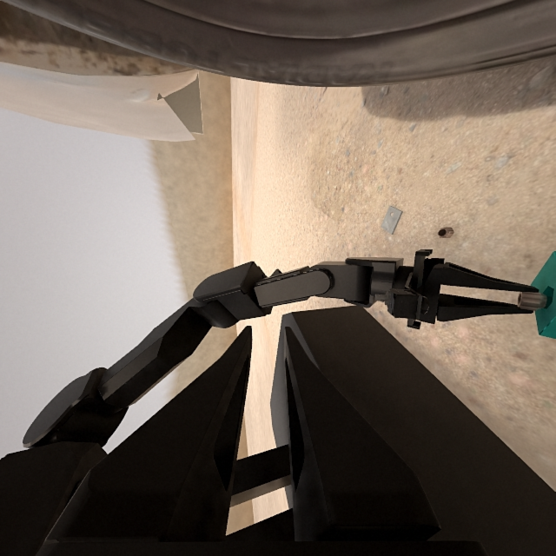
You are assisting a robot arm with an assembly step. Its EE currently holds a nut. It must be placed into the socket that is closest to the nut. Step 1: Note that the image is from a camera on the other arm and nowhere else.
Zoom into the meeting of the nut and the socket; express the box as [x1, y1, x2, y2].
[456, 260, 556, 360]
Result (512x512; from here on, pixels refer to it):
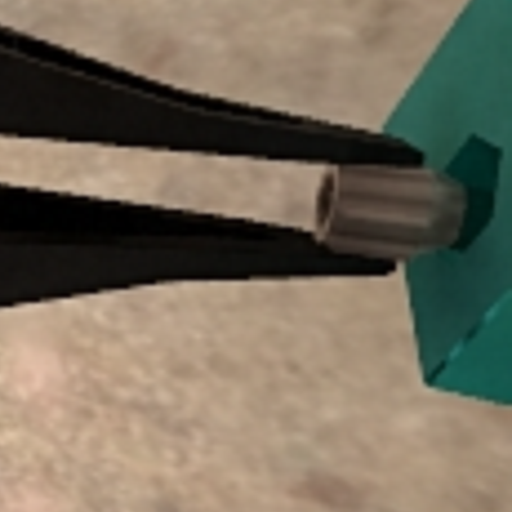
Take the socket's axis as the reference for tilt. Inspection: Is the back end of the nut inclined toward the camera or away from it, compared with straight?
The back end is inclined 5° away from the camera.
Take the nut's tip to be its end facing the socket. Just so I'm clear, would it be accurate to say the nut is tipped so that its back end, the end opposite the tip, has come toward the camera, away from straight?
No
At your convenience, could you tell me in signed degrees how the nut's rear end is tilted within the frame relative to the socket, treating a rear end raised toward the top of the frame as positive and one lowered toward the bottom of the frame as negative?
-4°
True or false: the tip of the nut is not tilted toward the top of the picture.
False
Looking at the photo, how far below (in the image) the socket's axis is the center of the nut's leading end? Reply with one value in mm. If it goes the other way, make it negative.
+3.2
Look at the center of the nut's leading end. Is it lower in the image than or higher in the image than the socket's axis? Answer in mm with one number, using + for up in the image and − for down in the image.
-3.2
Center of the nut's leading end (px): (453, 214)
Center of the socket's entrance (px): (461, 199)
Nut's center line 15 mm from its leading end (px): (329, 199)
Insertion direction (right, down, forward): [0.75, 0.19, -0.64]
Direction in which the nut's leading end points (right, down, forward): [0.69, 0.12, -0.71]
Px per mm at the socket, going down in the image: 5.1
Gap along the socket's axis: 0.8 mm
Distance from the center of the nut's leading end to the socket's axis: 3.5 mm
